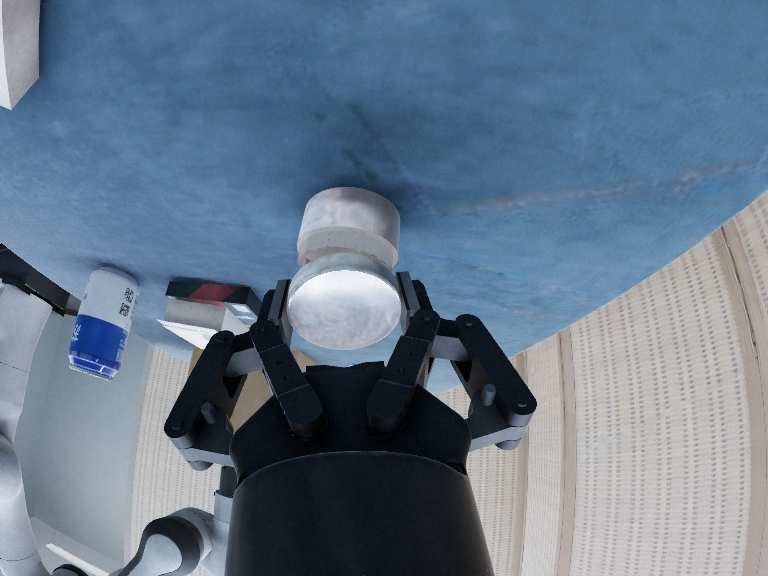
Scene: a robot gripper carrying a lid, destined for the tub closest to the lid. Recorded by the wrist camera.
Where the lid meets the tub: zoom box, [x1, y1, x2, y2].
[260, 220, 440, 400]
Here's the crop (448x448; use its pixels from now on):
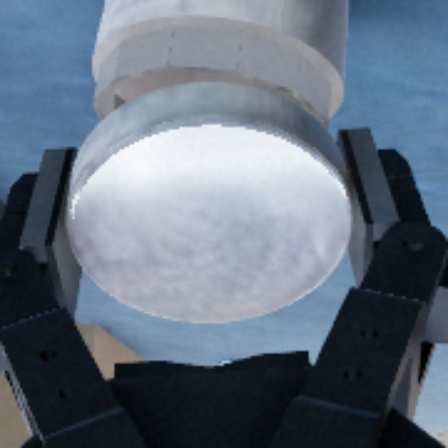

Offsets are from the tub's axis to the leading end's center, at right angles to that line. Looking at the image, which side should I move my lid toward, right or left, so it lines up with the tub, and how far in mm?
Left, 1.5 mm

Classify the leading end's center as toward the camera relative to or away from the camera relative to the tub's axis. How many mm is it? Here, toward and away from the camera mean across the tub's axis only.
Away, 0.1 mm

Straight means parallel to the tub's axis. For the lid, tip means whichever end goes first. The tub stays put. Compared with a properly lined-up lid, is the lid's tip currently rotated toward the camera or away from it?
The tip is rotated 27° away from the camera.

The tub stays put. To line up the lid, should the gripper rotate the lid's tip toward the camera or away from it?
Rotate the tip 27° toward the camera.

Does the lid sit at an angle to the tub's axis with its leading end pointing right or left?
Left

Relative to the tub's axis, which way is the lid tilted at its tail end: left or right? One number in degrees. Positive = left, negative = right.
-6
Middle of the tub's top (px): (211, 125)
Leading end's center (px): (209, 191)
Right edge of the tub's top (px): (329, 141)
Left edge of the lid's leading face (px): (71, 182)
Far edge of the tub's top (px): (205, 171)
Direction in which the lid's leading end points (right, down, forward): [-0.10, -0.66, 0.75]
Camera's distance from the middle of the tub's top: 19.8 cm
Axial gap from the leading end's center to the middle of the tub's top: 15.2 mm
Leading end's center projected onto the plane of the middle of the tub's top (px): (217, 126)
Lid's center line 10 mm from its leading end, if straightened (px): (203, 236)
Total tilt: 27°
